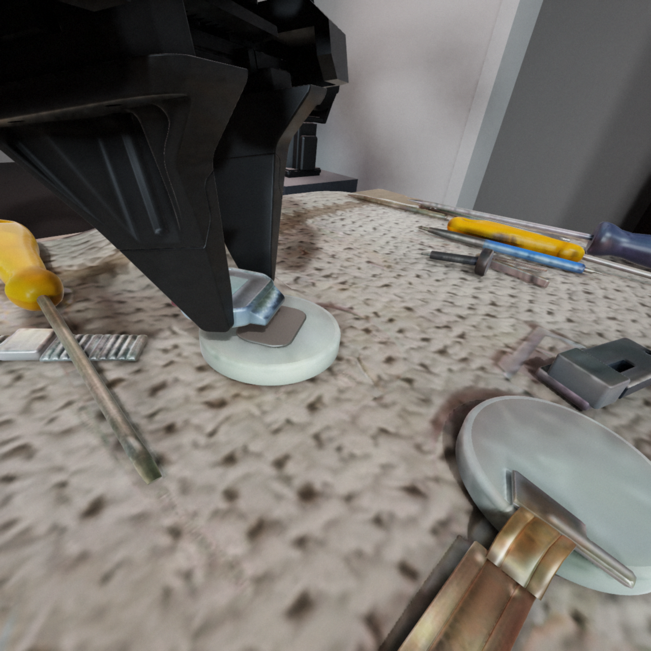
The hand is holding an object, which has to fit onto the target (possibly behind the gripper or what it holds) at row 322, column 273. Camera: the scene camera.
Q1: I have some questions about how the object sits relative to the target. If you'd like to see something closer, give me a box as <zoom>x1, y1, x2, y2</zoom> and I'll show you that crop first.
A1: <zoom>60, 230, 320, 490</zoom>
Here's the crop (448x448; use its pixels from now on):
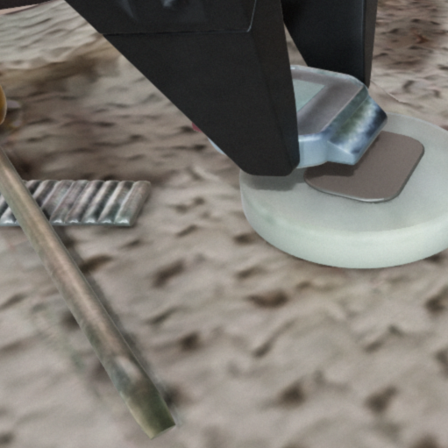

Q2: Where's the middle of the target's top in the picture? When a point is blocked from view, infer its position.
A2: (367, 159)

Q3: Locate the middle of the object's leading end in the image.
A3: (293, 127)

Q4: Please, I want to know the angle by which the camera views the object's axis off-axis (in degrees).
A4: 61

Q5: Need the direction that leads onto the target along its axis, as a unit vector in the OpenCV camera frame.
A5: [-0.10, 0.84, 0.53]

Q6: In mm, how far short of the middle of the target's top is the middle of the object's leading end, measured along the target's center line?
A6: 7.0 mm

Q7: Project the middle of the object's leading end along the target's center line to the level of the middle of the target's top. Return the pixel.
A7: (294, 153)

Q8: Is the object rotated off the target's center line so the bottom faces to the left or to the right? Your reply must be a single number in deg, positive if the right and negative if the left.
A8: +1

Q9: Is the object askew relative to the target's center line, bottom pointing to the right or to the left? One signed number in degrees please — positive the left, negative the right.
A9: -1

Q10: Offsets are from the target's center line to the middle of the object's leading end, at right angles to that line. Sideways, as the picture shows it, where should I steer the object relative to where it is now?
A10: Further right

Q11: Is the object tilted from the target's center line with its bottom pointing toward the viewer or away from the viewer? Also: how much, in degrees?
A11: 0°

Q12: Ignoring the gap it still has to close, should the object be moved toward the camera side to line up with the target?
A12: Yes

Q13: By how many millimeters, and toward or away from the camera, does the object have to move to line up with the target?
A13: 3.1 mm toward the camera.
